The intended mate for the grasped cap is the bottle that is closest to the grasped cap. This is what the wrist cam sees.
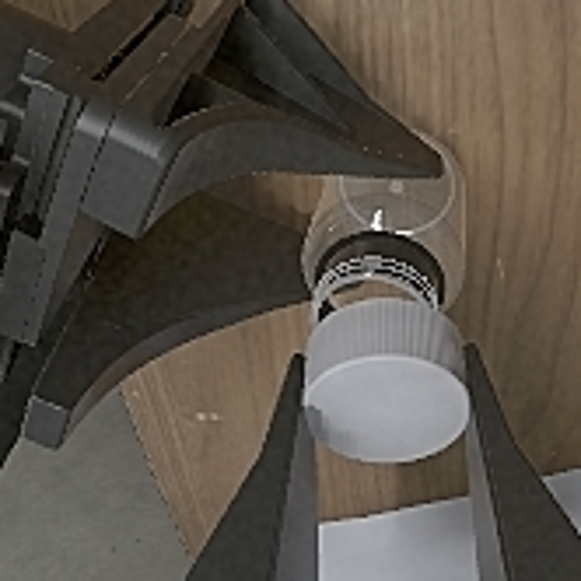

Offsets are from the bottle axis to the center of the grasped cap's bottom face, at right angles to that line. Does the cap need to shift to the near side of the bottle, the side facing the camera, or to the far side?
far

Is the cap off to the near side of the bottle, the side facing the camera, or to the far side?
near

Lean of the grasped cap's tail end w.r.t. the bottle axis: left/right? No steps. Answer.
Right

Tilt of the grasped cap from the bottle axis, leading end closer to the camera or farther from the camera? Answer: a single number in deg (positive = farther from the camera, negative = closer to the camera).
-5

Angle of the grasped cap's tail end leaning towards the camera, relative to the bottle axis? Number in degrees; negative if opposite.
-5

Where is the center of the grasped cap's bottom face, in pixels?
[382, 353]

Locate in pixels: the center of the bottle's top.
[372, 327]

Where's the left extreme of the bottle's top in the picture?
[309, 316]

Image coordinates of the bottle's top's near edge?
[380, 274]

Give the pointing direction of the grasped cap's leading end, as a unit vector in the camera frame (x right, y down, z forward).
[-0.01, -0.68, 0.74]

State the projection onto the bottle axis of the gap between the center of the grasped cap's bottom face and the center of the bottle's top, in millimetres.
17.3 mm

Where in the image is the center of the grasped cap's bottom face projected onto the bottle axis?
[364, 372]

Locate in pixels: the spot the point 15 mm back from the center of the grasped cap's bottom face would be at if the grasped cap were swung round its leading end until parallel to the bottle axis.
[375, 398]

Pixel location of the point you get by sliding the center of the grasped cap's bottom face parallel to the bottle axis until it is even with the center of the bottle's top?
[389, 308]
